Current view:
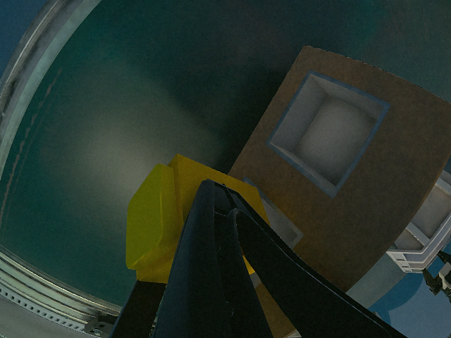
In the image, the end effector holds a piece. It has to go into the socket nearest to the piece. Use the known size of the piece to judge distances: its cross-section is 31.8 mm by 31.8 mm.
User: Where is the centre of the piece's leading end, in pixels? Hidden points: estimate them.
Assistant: [240, 238]

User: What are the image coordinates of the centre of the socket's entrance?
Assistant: [247, 235]

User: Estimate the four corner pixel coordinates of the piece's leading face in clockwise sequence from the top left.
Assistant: [210, 224], [256, 187], [282, 258], [223, 286]

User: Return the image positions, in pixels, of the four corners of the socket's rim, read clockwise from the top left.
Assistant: [245, 180], [298, 235], [247, 289], [210, 234]

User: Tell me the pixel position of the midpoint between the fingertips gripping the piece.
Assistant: [194, 223]

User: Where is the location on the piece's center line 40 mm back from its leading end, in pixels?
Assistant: [149, 219]

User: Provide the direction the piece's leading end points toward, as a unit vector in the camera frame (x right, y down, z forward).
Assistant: [0.73, 0.33, 0.59]

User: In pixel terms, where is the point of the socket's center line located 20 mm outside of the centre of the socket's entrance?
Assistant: [214, 238]

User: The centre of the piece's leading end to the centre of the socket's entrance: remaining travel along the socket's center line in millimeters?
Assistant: 10.5 mm

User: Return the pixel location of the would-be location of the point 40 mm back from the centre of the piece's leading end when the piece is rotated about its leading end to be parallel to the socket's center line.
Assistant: [149, 242]

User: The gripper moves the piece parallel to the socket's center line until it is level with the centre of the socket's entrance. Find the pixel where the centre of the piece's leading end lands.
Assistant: [255, 237]

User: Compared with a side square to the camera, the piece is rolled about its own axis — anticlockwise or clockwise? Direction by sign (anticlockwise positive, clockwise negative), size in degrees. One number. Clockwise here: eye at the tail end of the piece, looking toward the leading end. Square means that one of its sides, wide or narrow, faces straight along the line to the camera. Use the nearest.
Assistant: 33

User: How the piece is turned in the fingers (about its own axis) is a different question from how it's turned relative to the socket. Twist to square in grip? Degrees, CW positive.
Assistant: -8°

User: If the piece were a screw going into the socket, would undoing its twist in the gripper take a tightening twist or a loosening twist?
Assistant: It would take a loosening twist of 8 degrees.

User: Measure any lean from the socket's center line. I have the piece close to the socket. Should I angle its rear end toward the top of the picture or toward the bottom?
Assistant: Bottom

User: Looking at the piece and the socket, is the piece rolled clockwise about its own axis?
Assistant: yes

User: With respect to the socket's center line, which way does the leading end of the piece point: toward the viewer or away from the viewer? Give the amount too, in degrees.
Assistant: toward, 1°

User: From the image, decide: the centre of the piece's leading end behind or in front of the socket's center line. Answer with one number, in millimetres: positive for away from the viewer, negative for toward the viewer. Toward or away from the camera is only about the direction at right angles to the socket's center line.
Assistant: -5.1

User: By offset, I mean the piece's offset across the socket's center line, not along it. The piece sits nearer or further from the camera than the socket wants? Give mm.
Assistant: Nearer, 5.1 mm.

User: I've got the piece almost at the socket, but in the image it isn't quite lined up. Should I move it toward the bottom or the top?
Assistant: top

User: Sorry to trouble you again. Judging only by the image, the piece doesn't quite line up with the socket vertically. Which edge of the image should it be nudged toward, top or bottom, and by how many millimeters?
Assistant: Top, 1.1 mm
